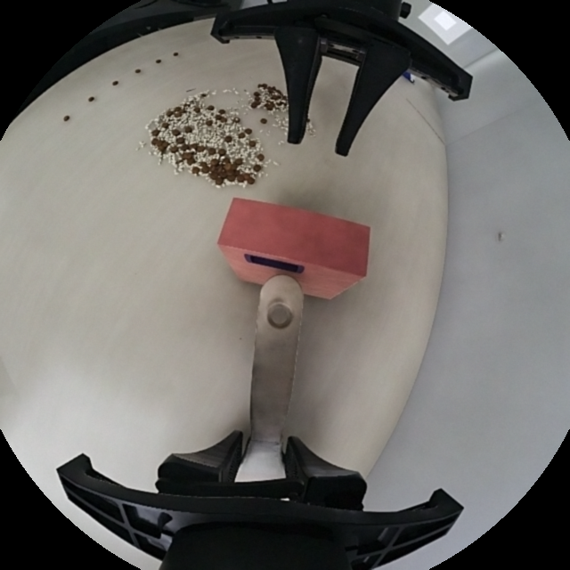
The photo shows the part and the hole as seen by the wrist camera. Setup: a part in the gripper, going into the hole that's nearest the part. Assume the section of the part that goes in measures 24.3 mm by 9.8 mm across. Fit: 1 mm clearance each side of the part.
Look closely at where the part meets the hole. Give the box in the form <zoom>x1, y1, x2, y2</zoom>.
<zoom>160, 220, 370, 430</zoom>
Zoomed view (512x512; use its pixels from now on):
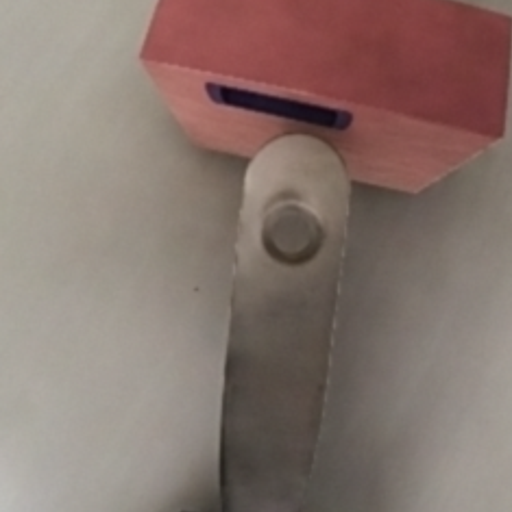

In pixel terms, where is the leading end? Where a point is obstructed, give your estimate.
(303, 133)

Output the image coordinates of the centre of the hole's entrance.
(278, 107)

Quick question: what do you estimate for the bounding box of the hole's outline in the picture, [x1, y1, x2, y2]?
[217, 86, 339, 126]

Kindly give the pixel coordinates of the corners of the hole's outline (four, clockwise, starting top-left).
(217, 86), (339, 111), (334, 126), (223, 103)

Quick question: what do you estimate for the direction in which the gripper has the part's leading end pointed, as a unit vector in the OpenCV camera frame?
[0.11, -0.99, 0.12]

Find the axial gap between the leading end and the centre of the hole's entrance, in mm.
2.6 mm

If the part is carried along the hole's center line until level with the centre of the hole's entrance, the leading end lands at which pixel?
(305, 123)

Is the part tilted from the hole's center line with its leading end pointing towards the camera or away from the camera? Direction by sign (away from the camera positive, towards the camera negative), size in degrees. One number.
-5.4

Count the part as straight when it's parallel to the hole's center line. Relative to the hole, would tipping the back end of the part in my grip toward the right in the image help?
No

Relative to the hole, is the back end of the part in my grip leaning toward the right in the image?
Yes

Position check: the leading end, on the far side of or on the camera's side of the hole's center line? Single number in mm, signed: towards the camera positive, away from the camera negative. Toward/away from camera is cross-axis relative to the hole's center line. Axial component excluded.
-7.7

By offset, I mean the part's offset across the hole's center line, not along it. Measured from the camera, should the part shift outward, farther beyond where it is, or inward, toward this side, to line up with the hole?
Inward

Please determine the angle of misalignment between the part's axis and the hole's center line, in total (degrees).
8.2°
